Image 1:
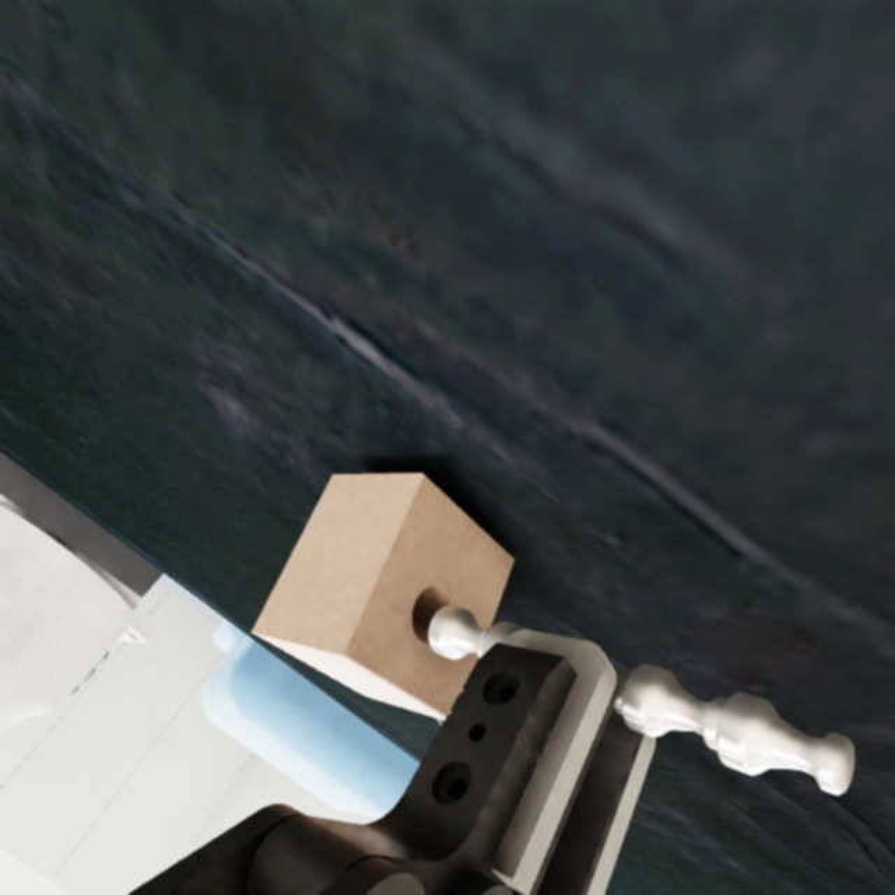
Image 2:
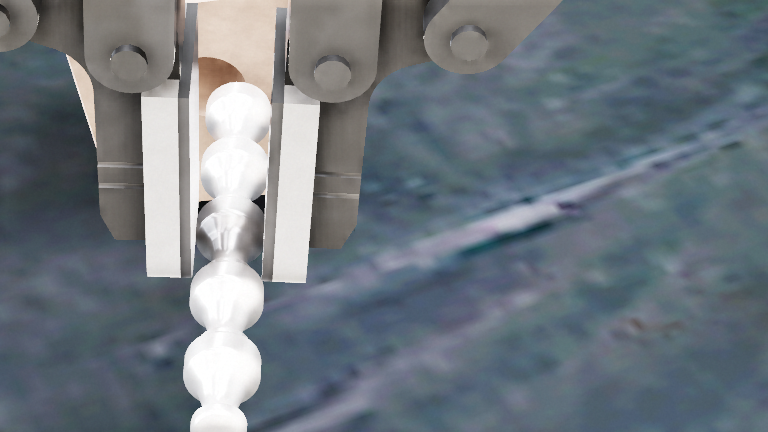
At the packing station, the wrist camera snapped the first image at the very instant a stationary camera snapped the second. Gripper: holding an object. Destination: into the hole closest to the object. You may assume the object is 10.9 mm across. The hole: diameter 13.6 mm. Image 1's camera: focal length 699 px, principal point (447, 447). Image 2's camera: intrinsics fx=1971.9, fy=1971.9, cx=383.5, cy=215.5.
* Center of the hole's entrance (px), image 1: (431, 614)
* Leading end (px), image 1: (446, 629)
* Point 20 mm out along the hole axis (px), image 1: (497, 625)
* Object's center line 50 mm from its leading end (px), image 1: (646, 698)
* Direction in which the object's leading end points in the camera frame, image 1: [-0.67, -0.04, 0.74]
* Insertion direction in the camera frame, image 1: [-0.74, 0.03, 0.67]
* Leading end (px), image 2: (238, 107)
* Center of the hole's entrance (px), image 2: (207, 87)
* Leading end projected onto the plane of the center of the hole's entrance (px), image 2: (242, 59)
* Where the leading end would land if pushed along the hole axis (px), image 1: (405, 621)
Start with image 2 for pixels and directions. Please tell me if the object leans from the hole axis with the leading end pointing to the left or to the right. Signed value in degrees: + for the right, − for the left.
-1
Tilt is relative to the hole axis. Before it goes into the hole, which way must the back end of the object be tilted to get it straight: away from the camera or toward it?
The back end must be tilted 7° away from the camera.
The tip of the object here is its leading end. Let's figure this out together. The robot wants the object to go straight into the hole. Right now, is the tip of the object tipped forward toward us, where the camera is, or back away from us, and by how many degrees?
Back away from us, 7 degrees.
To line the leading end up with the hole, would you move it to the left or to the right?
Left
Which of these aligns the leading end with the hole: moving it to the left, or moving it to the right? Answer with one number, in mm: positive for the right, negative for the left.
-5.7
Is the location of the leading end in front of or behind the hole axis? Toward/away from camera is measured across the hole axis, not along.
In front
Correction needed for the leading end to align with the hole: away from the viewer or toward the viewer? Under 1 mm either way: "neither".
Away
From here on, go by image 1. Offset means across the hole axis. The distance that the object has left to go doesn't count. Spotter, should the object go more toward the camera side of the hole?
No
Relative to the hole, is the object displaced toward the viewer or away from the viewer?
Toward the viewer
